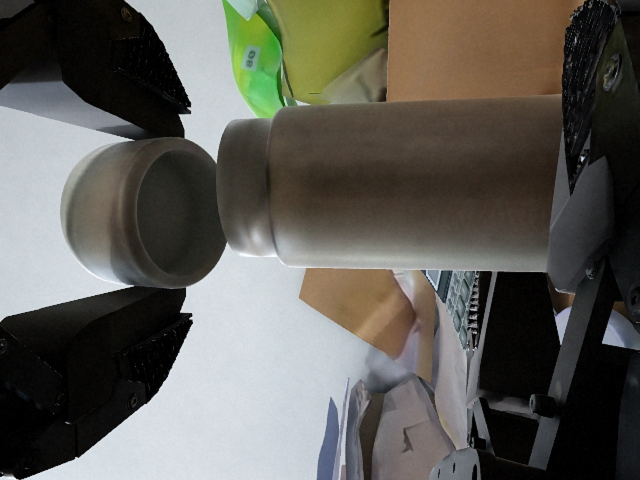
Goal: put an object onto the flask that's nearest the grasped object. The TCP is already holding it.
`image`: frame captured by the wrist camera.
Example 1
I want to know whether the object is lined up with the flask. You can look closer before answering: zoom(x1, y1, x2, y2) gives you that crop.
zoom(20, 70, 310, 360)
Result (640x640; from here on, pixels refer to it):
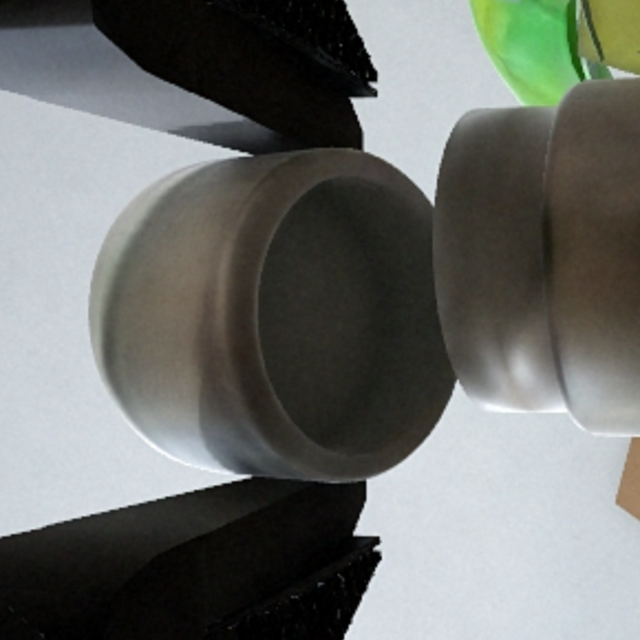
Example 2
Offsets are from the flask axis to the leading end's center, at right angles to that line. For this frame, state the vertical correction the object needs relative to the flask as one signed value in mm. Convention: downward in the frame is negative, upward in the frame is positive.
+9.5 mm
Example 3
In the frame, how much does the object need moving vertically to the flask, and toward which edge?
9.5 mm, toward the top edge
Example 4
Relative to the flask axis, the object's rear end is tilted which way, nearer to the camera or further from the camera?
further
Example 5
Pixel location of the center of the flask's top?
[490, 263]
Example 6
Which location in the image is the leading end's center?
[372, 316]
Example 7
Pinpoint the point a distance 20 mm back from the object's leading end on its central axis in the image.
[290, 316]
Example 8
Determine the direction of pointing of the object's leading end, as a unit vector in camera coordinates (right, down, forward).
[0.92, 0.03, -0.38]
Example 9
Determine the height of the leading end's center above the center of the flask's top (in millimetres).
23.3
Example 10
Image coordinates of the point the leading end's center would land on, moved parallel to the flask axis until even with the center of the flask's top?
[491, 315]
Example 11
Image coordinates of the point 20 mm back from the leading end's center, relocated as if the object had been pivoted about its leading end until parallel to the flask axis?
[273, 317]
